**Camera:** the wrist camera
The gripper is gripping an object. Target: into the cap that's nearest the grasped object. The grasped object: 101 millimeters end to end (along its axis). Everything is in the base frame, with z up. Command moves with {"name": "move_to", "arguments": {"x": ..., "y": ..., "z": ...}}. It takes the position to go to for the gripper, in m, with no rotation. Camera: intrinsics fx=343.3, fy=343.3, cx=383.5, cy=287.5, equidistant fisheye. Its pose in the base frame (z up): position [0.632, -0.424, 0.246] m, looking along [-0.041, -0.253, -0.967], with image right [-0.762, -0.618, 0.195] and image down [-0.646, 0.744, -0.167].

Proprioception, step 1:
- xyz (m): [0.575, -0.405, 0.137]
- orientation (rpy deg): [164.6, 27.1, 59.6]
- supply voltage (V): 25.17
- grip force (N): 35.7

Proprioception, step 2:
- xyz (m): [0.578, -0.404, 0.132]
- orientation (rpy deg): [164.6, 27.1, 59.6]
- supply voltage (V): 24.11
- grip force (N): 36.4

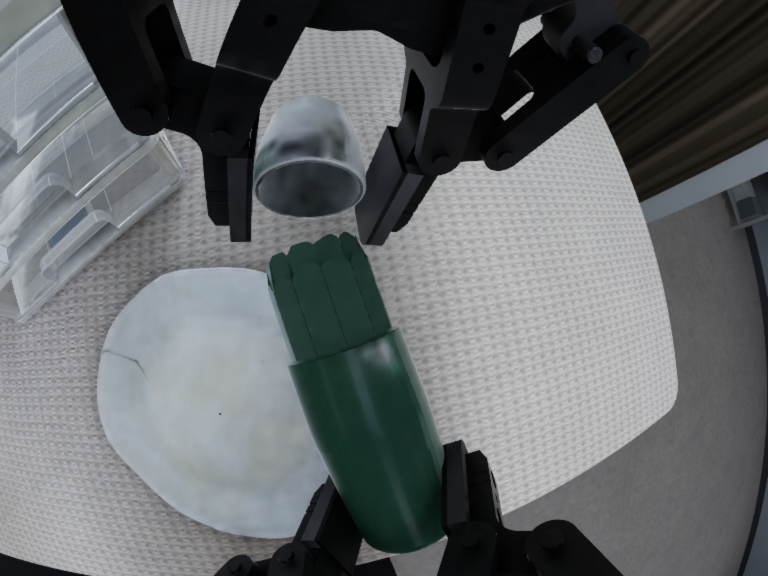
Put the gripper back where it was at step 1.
{"name": "move_to", "arguments": {"x": 0.575, "y": -0.405, "z": 0.137}}
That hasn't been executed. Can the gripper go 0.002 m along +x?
{"name": "move_to", "arguments": {"x": 0.580, "y": -0.404, "z": 0.132}}
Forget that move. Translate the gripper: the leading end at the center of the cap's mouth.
{"name": "move_to", "arguments": {"x": 0.593, "y": -0.419, "z": 0.130}}
